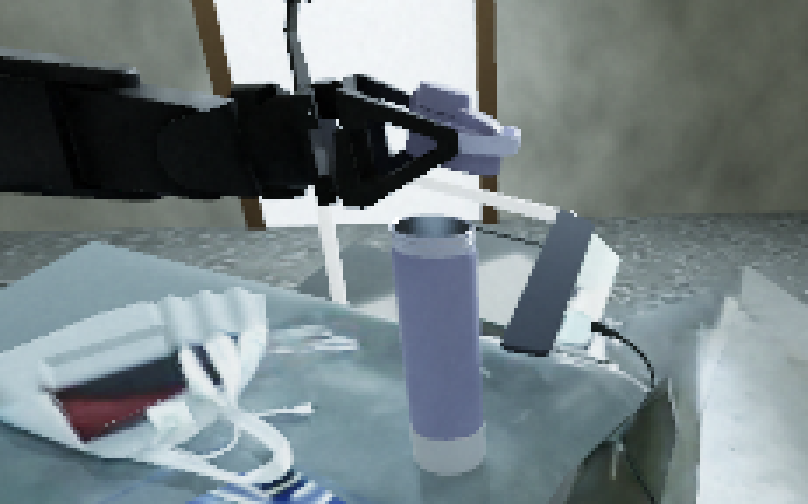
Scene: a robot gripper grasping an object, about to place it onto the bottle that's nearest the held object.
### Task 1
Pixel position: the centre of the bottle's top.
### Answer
(432, 225)

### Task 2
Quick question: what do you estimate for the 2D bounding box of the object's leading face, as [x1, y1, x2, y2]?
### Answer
[405, 147, 499, 176]

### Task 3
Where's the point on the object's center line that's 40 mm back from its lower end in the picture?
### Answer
(460, 98)

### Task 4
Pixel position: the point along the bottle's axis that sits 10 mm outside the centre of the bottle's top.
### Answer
(431, 211)

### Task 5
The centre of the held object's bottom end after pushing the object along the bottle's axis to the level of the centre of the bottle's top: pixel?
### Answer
(456, 222)

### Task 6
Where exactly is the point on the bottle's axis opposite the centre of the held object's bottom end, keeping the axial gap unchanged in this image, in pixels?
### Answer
(427, 164)

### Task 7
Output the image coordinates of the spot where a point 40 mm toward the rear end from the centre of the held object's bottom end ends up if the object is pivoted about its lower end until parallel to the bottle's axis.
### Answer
(450, 96)

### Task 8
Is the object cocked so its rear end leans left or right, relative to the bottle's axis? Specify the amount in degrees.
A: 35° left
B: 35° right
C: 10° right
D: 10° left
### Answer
C

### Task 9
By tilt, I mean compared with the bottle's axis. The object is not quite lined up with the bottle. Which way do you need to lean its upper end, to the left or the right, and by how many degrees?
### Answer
To the left, 10°

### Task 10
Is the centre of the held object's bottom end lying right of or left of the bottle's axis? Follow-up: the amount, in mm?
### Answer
Can't tell exactly from this view: probably between 16.0 mm right and 27.0 mm right. A closer look or another angle would help.
